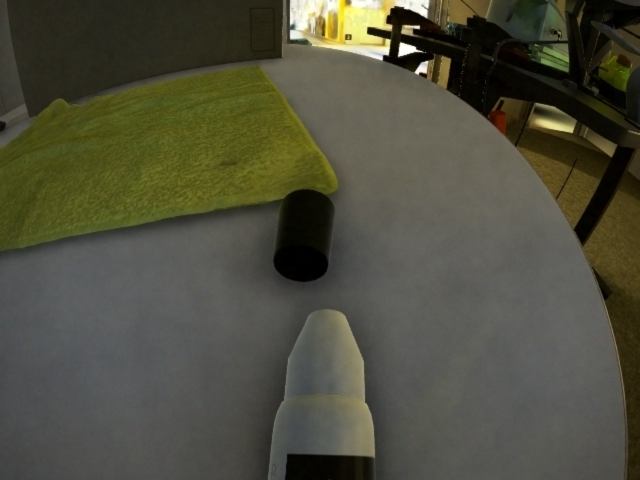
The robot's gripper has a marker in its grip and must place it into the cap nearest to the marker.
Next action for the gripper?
Shift the marker 7 mm left and 6 mm away from the camera. Then slide it straight in.
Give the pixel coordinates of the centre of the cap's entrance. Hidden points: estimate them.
(300,263)
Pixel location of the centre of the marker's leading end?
(326,319)
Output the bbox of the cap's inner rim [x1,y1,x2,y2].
[273, 243, 328, 281]
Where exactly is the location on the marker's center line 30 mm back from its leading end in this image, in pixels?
(322,467)
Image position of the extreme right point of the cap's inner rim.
(328,265)
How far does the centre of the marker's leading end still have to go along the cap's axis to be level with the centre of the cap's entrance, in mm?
21 mm
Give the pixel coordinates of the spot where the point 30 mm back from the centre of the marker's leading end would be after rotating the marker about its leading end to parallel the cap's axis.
(320,467)
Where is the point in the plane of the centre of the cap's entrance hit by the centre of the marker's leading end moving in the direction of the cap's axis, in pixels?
(329,250)
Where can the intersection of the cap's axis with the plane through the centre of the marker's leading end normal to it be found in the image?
(292,330)
